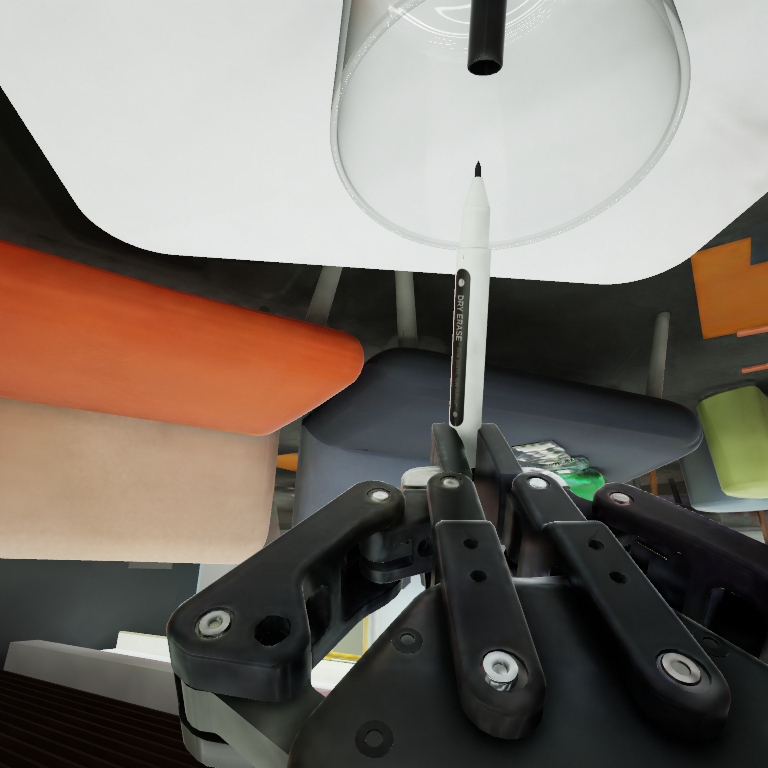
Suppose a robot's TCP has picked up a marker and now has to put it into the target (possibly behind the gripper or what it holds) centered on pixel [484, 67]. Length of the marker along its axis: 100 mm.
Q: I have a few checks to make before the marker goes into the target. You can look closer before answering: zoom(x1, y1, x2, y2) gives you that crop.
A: zoom(350, 10, 600, 260)
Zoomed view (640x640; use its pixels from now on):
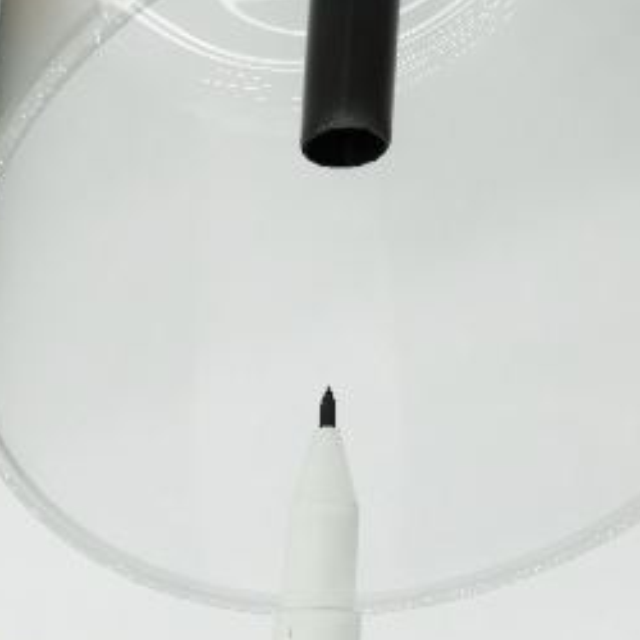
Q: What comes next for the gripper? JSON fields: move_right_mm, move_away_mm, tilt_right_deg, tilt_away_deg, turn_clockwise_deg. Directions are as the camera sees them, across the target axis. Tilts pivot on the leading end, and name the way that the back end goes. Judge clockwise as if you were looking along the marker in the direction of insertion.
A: {"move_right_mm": 0.3, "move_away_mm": -0.3, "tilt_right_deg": 0, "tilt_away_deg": -4, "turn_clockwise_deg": 0}
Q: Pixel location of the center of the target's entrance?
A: (344, 147)
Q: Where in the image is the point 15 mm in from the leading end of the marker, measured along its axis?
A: (322, 518)
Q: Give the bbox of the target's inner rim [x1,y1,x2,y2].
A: [306, 127, 384, 166]
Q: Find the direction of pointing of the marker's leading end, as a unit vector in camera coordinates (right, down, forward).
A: [0.02, -0.98, -0.20]
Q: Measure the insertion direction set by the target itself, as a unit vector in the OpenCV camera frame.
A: [0.03, -0.99, -0.13]
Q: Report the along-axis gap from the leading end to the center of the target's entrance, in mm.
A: 25
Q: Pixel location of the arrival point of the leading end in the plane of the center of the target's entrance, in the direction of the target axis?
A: (342, 149)
